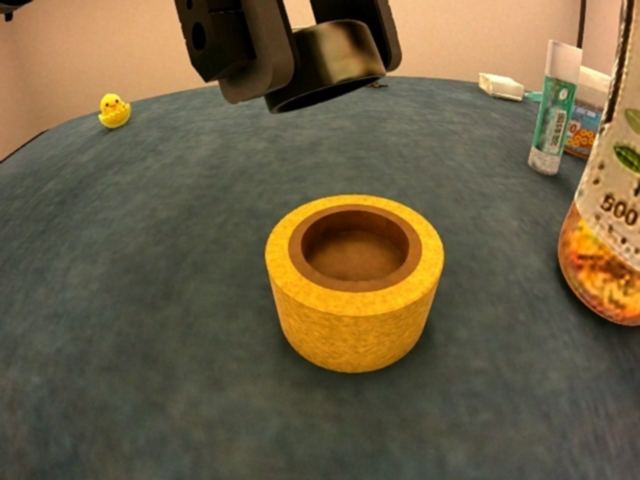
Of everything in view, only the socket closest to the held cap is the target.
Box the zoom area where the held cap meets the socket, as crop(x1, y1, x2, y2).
crop(190, 40, 540, 390)
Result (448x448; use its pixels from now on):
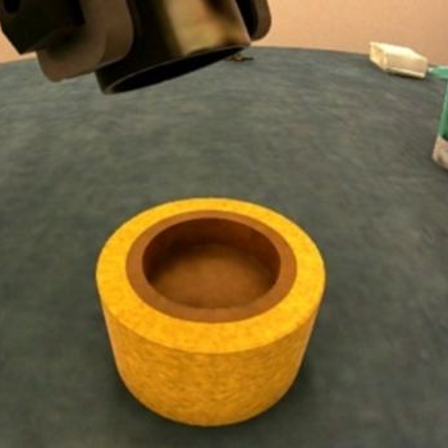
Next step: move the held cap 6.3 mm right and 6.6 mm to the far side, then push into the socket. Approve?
No. That move goes the wrong way. Tilt the held cap's top 19° right and 19° to the near side, pivoting on its bottom. Move the held cap 6.3 mm right and 6.6 mm to the near side. Then push it straight in.
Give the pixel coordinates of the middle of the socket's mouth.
(211, 257)
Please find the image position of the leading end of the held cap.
(177, 72)
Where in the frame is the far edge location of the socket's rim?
(209, 217)
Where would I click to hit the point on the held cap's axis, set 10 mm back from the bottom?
(159, 25)
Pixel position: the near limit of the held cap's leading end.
(163, 66)
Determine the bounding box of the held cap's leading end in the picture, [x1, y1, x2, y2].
[104, 44, 252, 100]
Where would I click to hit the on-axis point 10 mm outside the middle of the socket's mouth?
(212, 221)
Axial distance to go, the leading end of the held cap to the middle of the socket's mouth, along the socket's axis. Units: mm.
40.3 mm
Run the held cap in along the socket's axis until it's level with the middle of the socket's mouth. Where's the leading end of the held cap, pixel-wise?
(184, 240)
